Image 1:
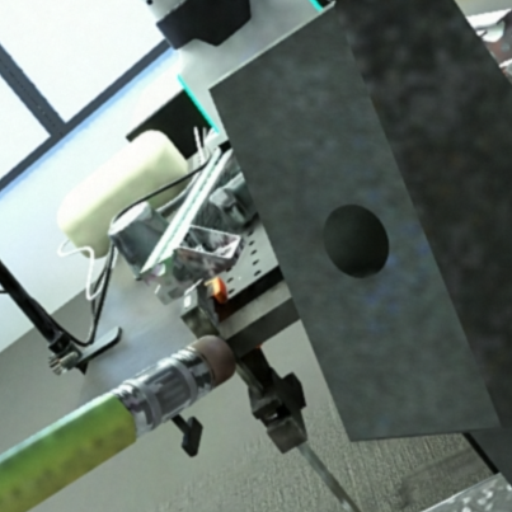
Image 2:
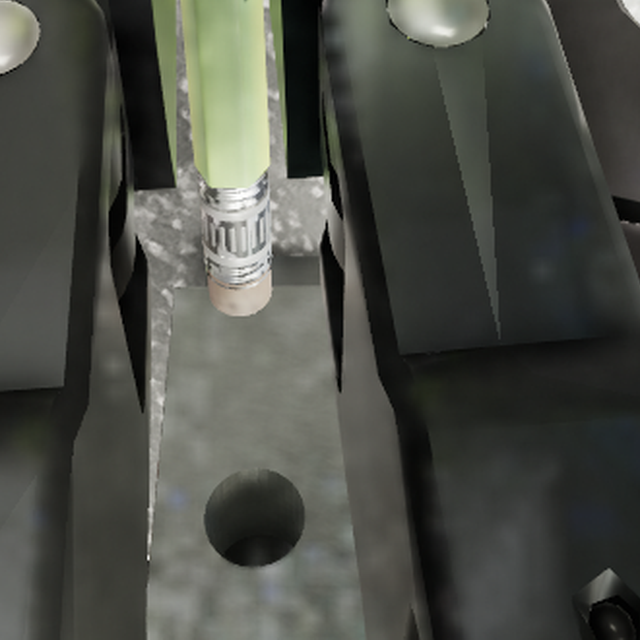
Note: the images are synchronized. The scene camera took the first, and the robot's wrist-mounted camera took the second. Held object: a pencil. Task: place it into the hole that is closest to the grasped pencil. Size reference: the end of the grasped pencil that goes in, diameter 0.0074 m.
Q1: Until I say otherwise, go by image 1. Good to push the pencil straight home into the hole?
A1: No. Swing the pencil's rear end 4 degrees toward the top of the picture, pivoting on its leading end. Shift the pencil 6.8 mm toward the top of the picture. Then push it straight in.
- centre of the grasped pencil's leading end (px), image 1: (219, 356)
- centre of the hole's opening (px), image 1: (355, 241)
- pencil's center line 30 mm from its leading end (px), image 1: (54, 457)
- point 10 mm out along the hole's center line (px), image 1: (313, 260)
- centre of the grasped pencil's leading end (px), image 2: (240, 293)
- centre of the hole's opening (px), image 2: (254, 516)
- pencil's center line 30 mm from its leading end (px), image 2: (227, 83)
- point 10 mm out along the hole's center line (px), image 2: (251, 472)
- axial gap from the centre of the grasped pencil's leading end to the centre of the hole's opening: 34.5 mm
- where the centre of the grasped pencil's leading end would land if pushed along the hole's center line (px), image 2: (254, 463)
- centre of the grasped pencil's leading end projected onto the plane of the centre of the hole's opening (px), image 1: (372, 280)
